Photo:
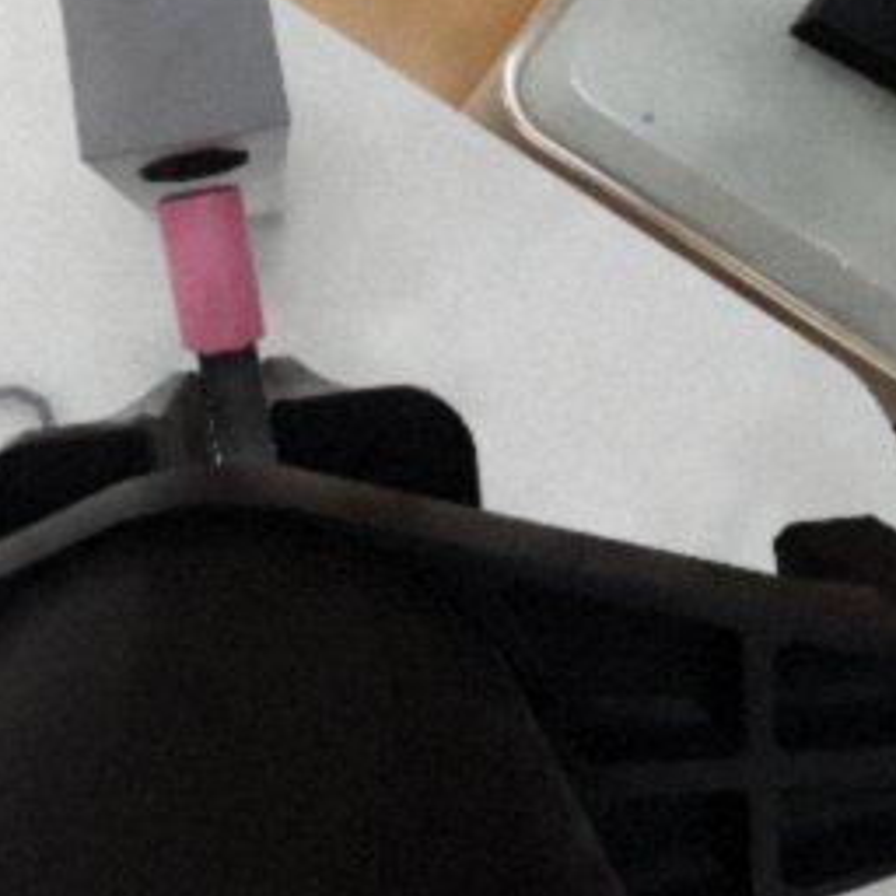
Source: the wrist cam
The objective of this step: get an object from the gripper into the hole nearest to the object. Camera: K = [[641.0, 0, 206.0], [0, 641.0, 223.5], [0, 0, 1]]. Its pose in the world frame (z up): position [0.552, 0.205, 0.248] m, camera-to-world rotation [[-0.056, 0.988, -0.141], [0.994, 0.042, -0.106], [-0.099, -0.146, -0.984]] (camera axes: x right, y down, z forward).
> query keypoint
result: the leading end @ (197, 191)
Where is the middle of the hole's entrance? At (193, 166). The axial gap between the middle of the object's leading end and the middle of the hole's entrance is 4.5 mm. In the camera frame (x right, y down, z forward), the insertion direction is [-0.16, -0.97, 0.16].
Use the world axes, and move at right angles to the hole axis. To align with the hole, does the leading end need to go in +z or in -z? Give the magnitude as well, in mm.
Hard to tell from this view: probably between 4.0 mm -z and 8.0 mm +z. A closer look or another angle would help.
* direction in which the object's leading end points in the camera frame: [-0.18, -0.98, -0.12]
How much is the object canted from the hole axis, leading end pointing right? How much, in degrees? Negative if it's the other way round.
-1
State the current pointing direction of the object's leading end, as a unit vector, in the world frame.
[-0.94, -0.21, 0.28]
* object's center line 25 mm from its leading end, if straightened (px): (215, 302)
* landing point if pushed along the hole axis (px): (194, 172)
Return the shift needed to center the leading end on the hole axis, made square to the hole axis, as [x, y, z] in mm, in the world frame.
[-0.1, 0.3, 5.0]
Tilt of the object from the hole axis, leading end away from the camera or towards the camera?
towards
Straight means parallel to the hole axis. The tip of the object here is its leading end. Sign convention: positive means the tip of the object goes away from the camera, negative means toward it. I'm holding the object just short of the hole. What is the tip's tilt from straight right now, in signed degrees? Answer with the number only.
-16
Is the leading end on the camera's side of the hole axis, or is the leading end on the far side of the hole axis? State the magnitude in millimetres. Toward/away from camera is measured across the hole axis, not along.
Hard to tell from this view: probably between 1.0 mm to the far side and 15.0 mm to the far side. I'd look again from closer, or from another side.
